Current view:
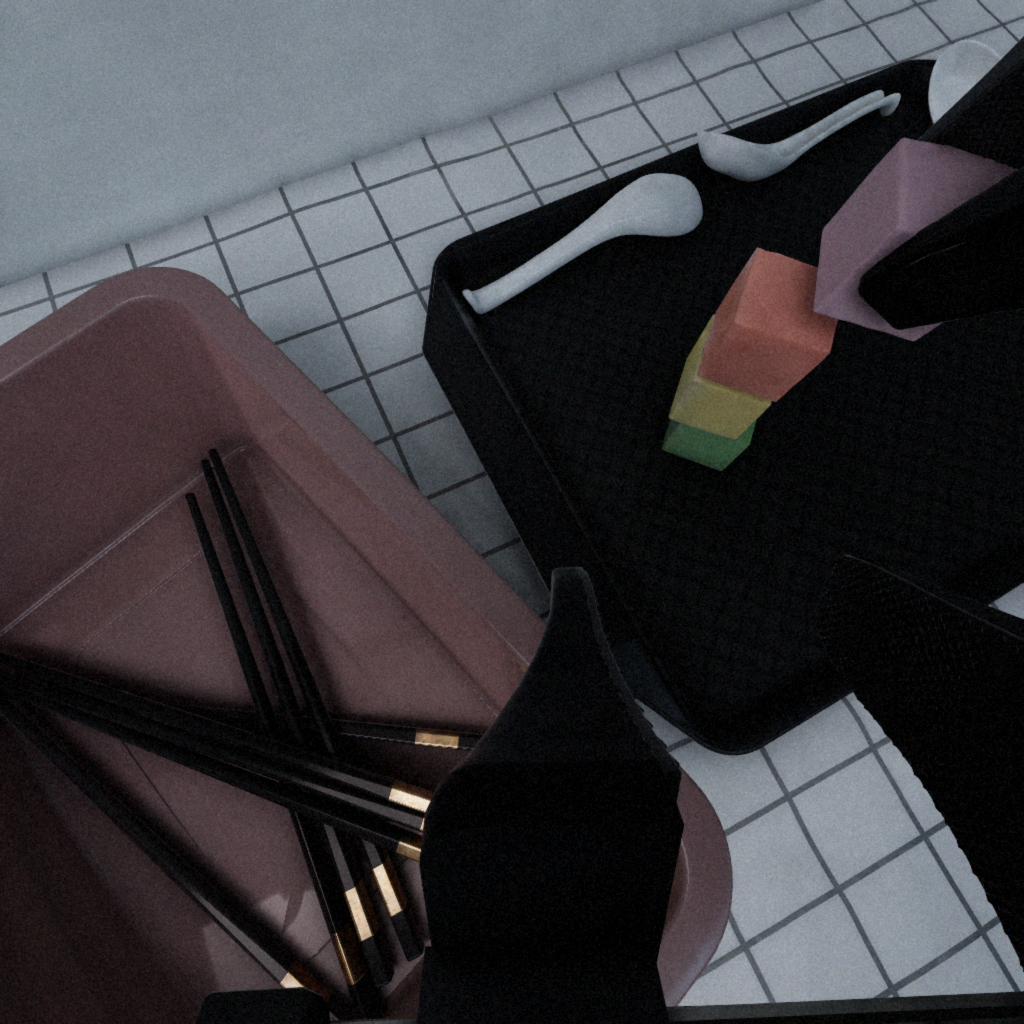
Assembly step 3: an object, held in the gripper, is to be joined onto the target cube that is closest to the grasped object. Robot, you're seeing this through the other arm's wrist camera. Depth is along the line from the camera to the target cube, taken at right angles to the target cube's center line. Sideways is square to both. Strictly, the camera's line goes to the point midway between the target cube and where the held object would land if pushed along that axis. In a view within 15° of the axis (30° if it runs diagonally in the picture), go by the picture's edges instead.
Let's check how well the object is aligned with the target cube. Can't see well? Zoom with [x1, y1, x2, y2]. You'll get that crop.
[674, 130, 1024, 480]
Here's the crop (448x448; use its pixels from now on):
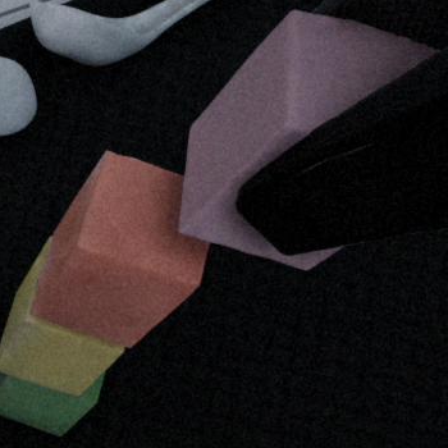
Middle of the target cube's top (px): (151, 214)
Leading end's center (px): (246, 197)
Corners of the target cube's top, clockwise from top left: (104, 147), (224, 184), (202, 285), (76, 244)
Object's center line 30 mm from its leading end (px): (353, 99)
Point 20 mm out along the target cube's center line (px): (195, 159)
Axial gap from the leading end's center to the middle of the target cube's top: 14.9 mm
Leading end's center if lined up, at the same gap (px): (183, 174)
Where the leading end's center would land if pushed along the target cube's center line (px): (209, 235)
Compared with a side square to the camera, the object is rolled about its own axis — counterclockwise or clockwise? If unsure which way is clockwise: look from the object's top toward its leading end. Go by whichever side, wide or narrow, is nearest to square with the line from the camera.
Counterclockwise
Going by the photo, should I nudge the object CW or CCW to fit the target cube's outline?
Nudge it 5.2° CW.
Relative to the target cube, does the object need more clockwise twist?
Yes.
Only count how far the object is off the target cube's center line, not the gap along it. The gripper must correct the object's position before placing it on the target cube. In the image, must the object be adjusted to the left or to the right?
To the left
